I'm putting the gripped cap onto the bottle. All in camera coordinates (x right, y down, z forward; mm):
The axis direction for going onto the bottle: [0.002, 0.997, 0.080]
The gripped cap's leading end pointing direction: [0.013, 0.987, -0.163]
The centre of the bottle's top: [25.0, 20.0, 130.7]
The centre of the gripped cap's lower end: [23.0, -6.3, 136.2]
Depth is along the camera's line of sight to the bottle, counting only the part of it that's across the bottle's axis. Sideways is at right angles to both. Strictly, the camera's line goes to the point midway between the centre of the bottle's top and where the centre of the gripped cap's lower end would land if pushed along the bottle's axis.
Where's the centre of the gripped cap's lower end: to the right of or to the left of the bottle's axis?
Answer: left

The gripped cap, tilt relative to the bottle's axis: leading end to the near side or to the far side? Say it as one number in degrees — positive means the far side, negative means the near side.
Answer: -14

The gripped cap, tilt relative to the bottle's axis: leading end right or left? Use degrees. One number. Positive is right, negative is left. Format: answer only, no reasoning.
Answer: +3

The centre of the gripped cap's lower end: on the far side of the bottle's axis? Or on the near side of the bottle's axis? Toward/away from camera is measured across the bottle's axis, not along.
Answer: far side
